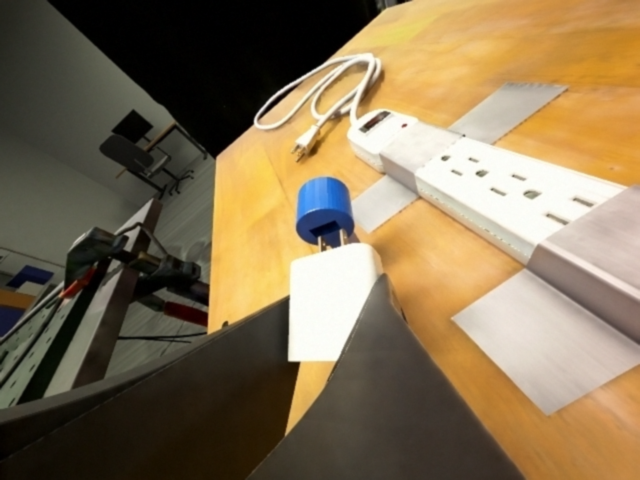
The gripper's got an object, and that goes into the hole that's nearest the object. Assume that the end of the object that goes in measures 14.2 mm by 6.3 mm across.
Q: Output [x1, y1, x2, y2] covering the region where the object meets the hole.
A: [270, 170, 430, 330]
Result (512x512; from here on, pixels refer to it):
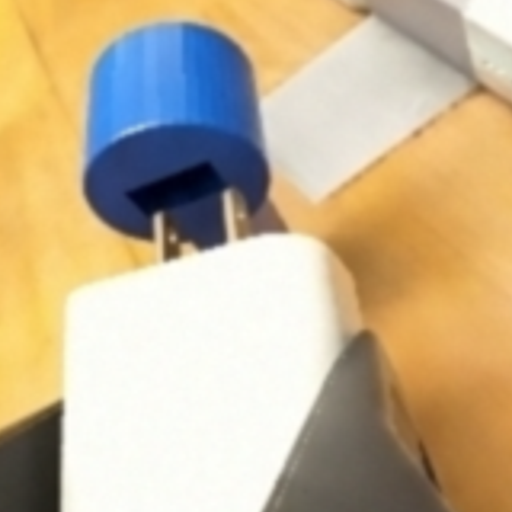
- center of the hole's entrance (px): (176, 190)
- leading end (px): (199, 203)
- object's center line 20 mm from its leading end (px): (209, 317)
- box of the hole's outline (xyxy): [124, 160, 229, 217]
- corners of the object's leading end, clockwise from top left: (153, 208), (230, 182), (246, 198), (171, 222)
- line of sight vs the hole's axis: 50.2 degrees
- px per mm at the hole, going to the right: 5.9
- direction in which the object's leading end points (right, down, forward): [-0.04, -0.88, 0.48]
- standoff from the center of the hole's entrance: 3.3 mm
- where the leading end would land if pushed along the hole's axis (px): (198, 188)
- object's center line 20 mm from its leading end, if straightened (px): (206, 309)
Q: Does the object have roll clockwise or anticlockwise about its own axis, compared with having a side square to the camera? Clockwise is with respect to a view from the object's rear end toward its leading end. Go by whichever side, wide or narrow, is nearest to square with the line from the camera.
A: anticlockwise
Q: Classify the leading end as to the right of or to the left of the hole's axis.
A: right
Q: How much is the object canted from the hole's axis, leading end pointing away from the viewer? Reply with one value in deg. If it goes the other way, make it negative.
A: -8.5
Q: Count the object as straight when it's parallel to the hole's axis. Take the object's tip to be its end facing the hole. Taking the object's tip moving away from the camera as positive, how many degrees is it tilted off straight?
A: -8.5°
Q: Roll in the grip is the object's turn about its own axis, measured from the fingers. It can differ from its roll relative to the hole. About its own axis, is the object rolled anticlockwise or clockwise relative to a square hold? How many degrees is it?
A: anticlockwise, 1.4 degrees
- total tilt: 8.6 degrees
